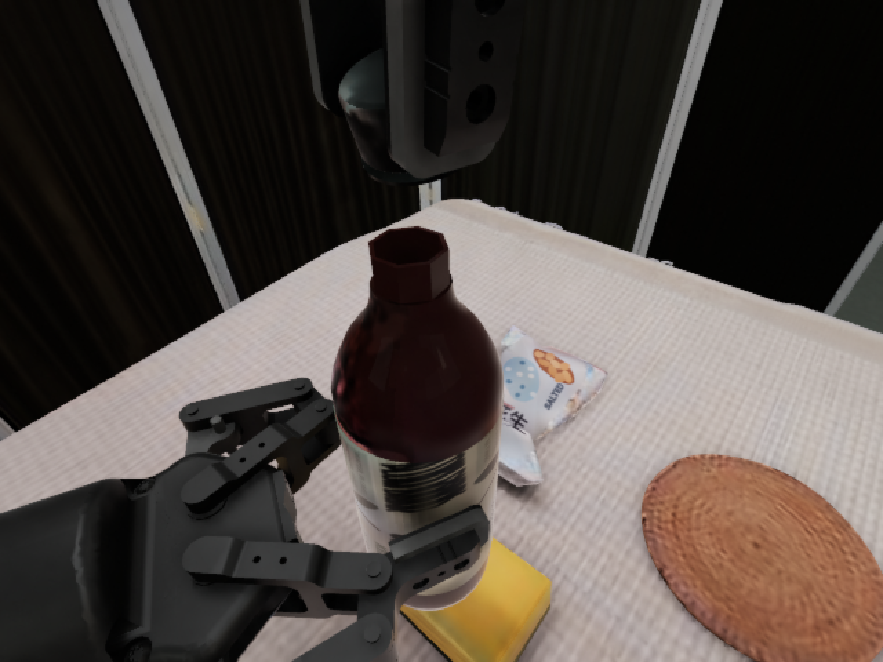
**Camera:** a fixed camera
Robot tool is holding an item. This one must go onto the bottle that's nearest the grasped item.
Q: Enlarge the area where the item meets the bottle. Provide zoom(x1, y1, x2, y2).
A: zoom(280, 70, 580, 370)
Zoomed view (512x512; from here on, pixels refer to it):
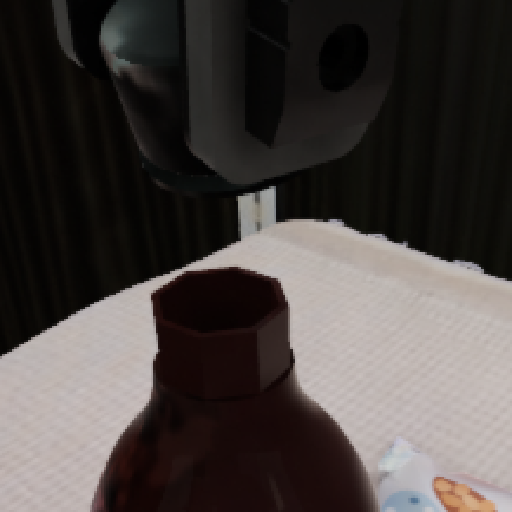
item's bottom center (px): x=243, y=129
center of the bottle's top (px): x=219, y=298
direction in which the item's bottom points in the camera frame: [0.21, 0.58, 0.79]
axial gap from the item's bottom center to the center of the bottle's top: 29.8 mm
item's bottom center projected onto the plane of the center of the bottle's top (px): x=252, y=314
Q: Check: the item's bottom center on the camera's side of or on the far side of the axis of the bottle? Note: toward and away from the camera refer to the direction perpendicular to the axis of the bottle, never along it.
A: camera's side
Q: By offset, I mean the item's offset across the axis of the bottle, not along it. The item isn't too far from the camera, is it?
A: No, it isn't.
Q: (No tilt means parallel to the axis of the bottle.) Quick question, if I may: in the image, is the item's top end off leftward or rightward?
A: It is off 11° leftward.
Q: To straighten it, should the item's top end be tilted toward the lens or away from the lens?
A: Away from the lens, 12 degrees.
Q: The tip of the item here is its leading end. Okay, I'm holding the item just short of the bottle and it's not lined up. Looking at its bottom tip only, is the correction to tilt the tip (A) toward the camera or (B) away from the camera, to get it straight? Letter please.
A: A
